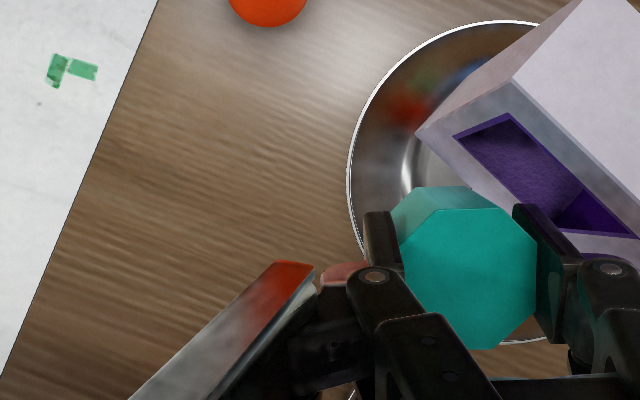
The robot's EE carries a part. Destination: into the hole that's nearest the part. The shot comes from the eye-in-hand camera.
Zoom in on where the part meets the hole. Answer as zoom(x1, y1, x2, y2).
zoom(310, 60, 640, 390)
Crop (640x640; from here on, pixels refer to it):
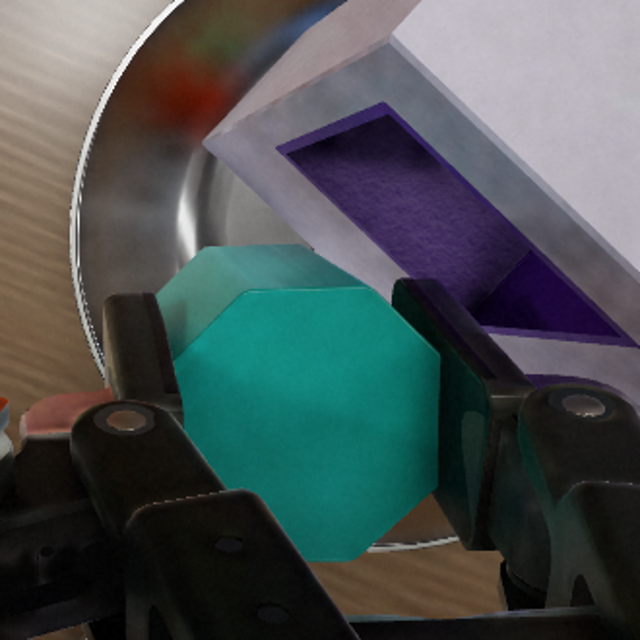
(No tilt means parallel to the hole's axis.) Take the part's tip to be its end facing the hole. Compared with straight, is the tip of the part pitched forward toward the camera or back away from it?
The tip is pitched forward toward the camera.
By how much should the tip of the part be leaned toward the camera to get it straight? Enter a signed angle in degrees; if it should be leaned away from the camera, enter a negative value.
-10°
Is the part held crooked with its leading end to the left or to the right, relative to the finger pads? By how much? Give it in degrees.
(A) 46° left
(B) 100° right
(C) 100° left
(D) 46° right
D
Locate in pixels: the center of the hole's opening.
[432, 233]
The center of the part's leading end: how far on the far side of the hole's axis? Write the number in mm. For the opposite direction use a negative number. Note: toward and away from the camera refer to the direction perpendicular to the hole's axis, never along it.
0.1
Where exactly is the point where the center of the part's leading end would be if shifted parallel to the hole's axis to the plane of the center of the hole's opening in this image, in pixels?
[429, 231]
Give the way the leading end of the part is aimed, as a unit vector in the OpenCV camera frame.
[0.69, -0.71, -0.13]
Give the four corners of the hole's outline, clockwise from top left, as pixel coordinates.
[285, 153], [388, 113], [622, 337], [464, 324]
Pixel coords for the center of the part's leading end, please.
[369, 297]
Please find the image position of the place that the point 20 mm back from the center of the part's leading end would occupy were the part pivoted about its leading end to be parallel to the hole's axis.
[276, 398]
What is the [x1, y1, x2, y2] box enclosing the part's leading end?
[296, 236, 460, 373]
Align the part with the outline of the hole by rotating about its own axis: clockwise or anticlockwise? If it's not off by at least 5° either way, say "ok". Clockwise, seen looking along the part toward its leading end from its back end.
ok
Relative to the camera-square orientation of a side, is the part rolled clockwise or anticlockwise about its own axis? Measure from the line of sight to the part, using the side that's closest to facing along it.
Clockwise
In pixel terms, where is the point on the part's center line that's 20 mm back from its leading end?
[269, 393]
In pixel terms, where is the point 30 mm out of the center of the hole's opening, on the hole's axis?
[293, 385]
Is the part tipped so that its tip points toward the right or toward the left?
Its tip points toward the right.
